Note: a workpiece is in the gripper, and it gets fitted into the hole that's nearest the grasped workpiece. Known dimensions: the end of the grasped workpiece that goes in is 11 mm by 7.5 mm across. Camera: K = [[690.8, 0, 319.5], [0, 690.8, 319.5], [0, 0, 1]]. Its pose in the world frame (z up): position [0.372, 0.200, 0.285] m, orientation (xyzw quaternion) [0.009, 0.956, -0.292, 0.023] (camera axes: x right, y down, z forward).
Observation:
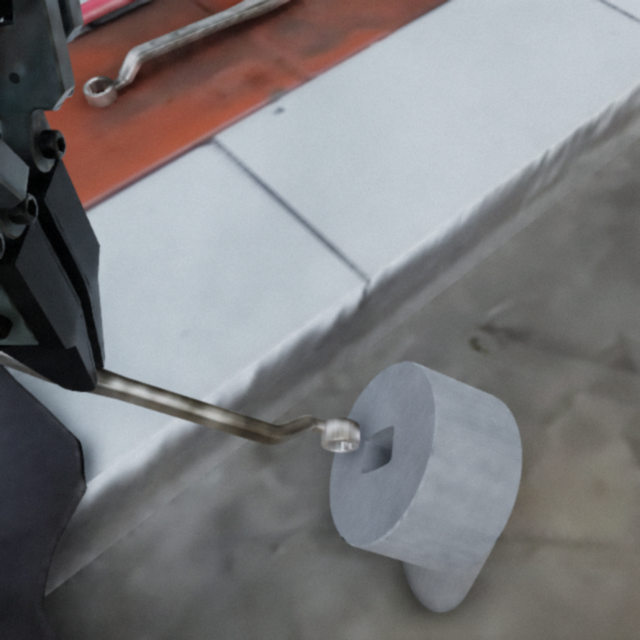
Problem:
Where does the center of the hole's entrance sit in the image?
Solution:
(377, 450)
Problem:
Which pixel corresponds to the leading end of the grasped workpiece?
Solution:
(358, 439)
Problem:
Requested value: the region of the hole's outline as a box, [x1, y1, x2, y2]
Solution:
[361, 423, 394, 475]
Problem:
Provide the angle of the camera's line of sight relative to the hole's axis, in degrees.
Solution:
61.2°
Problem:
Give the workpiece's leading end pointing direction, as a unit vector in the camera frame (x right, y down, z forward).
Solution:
[0.90, 0.32, 0.29]
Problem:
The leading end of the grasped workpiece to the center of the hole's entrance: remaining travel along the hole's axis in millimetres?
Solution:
2 mm
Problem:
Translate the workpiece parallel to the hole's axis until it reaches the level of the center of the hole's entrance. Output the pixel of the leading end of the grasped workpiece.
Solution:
(365, 442)
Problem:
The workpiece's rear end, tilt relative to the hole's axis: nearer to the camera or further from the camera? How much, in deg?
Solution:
further, 4.1°
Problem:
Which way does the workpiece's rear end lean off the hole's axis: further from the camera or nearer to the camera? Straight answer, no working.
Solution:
further
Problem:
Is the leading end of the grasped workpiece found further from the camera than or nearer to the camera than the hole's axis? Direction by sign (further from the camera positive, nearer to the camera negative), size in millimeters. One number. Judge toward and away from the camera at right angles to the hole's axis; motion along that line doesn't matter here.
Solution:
8
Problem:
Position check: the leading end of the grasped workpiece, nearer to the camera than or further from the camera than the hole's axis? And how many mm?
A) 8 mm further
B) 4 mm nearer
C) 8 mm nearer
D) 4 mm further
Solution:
A
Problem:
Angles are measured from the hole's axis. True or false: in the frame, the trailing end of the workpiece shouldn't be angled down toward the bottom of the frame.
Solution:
True
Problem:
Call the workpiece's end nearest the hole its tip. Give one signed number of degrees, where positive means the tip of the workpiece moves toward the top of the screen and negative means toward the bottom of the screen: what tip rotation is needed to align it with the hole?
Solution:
-2.8
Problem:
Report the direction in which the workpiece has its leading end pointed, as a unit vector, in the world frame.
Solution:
[-0.88, 0.10, -0.46]
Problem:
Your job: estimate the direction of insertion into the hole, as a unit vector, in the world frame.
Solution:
[-0.84, 0.11, -0.54]
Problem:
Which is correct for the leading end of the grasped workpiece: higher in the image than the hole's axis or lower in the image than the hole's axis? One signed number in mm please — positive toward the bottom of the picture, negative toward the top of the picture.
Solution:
-1
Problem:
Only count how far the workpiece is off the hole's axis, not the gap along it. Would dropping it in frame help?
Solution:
Yes
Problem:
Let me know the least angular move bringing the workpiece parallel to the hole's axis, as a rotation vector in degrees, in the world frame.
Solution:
[0, -5, -1]
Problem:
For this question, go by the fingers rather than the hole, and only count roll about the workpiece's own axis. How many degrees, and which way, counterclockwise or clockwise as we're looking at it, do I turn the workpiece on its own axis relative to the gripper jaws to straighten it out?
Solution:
5.6 degrees counterclockwise
